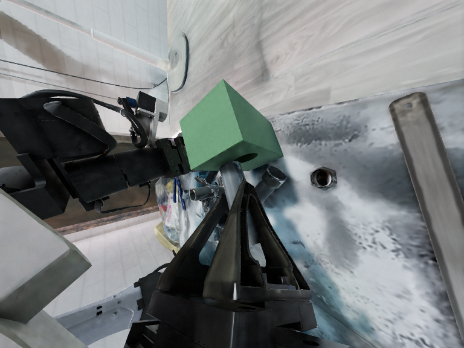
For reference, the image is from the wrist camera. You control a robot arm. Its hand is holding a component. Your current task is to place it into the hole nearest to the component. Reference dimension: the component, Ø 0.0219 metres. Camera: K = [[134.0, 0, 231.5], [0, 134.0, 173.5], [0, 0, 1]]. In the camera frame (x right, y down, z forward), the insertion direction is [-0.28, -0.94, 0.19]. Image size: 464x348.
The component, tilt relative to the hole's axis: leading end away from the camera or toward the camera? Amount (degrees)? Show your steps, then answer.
If it were straight, the component would be seen about 76° from end-on
It's seen about 67° from end-on
Its tail end leans 76 - 67 = 9° toward the camera, so its leading end points away from the camera
Answer: away, 9 degrees
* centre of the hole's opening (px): [245, 158]
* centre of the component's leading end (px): [230, 165]
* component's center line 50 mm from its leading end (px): [244, 217]
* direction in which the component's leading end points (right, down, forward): [-0.25, -0.91, 0.33]
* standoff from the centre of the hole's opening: 2.7 mm
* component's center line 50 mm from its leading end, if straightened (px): [245, 216]
